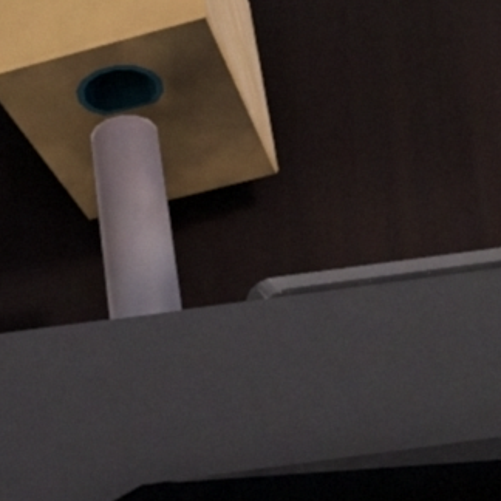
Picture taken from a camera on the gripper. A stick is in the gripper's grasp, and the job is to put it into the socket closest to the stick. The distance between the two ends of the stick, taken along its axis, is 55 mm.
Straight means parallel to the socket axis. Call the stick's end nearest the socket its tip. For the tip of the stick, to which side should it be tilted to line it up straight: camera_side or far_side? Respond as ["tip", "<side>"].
["tip", "camera_side"]
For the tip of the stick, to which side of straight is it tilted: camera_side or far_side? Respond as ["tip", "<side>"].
["tip", "far_side"]
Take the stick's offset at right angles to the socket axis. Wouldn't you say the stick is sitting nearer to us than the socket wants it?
Yes
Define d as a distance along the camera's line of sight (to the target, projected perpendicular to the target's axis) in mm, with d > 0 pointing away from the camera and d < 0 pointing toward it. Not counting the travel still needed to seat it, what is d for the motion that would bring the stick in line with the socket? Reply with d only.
2
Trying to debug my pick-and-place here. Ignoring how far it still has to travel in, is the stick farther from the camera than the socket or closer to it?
Closer
